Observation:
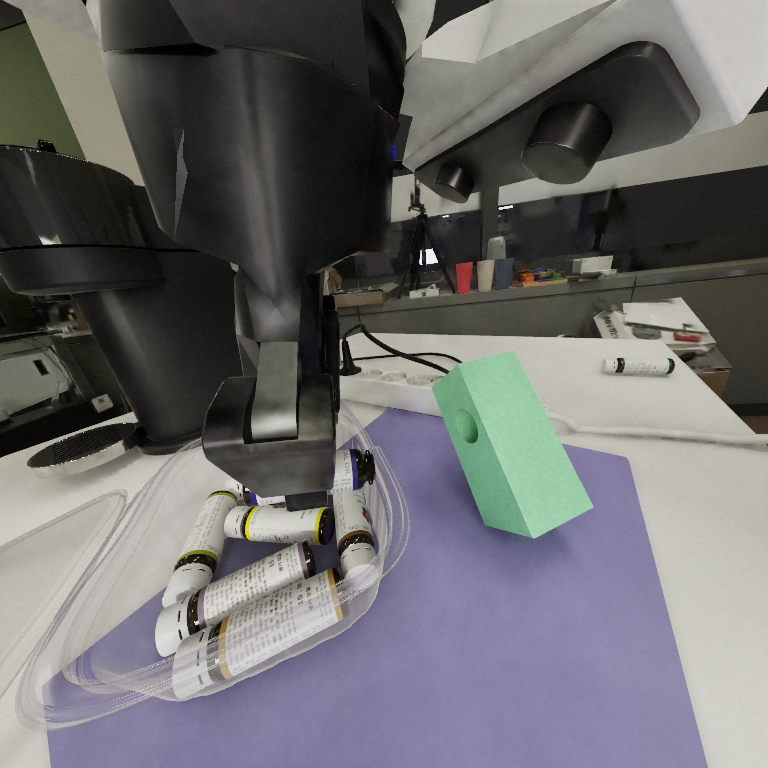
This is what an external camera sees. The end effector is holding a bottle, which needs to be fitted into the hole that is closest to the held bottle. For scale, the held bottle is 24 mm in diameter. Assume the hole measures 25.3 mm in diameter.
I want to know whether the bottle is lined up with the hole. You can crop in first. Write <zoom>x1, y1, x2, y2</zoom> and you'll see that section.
<zoom>310, 320, 540, 550</zoom>
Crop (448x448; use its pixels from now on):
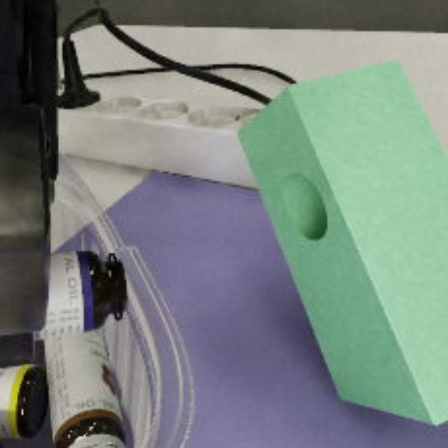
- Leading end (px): [122, 285]
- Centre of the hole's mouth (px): [303, 206]
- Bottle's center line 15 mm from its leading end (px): [74, 291]
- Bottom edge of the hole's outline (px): [317, 240]
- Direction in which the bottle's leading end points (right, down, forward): [0.97, -0.06, 0.24]
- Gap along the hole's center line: 71.5 mm
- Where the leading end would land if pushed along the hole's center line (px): [310, 221]
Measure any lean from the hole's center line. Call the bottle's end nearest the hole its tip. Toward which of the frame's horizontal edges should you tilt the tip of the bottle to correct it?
Toward the top edge
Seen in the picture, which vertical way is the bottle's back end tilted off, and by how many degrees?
Up, 10°
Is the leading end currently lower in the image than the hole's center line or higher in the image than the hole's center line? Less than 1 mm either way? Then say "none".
Lower
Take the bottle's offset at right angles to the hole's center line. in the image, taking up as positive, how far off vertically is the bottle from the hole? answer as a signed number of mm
-5.8 mm
